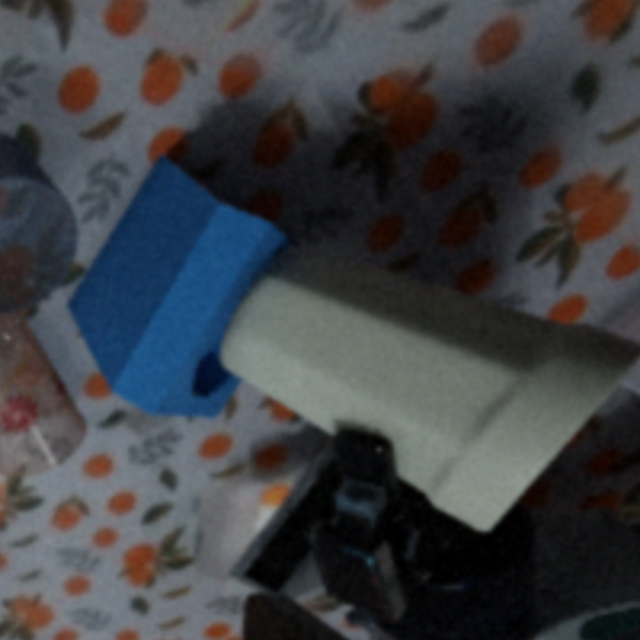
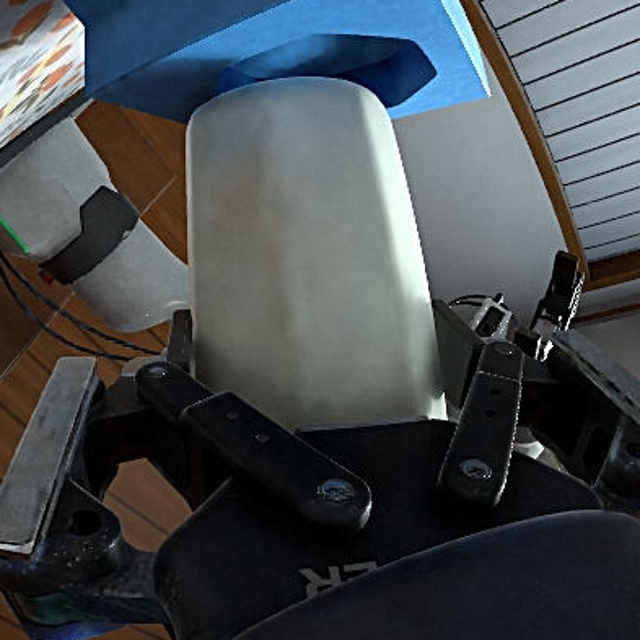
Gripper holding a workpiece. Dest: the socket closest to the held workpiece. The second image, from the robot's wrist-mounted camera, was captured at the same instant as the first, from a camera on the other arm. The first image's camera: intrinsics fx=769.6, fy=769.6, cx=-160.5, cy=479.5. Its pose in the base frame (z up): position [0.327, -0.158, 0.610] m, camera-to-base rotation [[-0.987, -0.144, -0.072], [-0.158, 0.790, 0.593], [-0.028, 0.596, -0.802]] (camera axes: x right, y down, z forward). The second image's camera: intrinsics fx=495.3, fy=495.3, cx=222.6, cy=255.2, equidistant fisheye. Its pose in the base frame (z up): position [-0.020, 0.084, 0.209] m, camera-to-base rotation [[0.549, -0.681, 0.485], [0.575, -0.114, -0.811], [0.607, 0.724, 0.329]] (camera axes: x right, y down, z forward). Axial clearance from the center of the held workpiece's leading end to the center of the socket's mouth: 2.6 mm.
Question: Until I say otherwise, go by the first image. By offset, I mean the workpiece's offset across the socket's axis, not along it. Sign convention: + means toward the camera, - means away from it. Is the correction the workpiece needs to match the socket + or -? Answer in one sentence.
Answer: The correction is -.

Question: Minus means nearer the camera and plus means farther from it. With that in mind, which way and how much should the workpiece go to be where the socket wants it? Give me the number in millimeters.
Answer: +4.7 mm

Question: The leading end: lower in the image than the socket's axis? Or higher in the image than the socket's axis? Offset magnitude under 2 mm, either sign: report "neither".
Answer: Higher

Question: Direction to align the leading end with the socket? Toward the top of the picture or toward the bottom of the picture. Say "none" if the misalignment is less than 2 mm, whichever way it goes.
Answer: Down
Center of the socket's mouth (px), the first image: (236, 338)
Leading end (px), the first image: (259, 307)
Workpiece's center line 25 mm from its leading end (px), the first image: (307, 328)
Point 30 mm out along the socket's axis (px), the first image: (291, 364)
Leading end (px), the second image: (283, 113)
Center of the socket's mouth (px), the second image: (324, 87)
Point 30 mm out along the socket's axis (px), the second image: (338, 179)
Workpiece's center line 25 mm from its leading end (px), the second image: (293, 184)
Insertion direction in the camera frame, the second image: [-0.09, -0.99, 0.07]
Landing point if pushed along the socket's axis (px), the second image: (282, 106)
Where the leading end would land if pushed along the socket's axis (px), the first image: (254, 304)
